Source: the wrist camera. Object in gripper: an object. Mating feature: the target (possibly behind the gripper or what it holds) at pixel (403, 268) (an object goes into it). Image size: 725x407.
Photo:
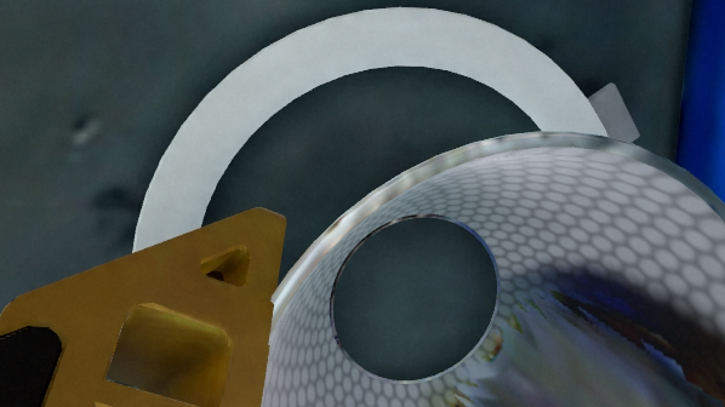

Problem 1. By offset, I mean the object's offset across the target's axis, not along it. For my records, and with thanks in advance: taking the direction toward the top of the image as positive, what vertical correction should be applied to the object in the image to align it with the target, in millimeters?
+3.6 mm
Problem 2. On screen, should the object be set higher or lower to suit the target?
higher
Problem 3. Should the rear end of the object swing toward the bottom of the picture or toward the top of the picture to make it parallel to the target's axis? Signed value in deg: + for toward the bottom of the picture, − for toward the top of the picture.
-0.9
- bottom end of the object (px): (417, 300)
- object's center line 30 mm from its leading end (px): (484, 377)
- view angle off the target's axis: 25.6°
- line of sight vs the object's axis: 28.1°
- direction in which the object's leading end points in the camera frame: [-0.34, -0.21, 0.92]
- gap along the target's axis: 6.1 mm
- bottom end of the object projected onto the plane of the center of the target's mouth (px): (406, 288)
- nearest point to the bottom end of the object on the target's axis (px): (414, 280)
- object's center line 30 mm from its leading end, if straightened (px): (485, 374)
